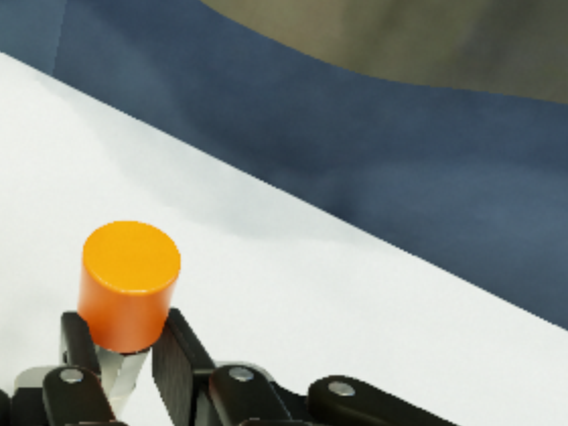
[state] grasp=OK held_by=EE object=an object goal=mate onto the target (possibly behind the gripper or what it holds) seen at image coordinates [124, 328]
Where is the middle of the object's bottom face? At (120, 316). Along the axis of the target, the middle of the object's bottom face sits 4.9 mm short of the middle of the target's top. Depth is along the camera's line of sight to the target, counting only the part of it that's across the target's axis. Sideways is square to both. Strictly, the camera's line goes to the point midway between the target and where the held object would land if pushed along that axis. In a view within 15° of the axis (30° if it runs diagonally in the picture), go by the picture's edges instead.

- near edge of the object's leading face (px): (107, 351)
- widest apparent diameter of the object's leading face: 89 px
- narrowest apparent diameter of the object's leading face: 71 px
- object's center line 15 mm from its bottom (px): (126, 282)
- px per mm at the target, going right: 3.6
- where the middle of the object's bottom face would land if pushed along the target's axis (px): (116, 327)
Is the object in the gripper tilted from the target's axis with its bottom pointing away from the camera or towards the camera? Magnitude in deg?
8.2 degrees away
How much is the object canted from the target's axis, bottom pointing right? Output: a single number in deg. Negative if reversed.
+5.9
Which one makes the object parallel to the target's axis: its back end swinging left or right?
right
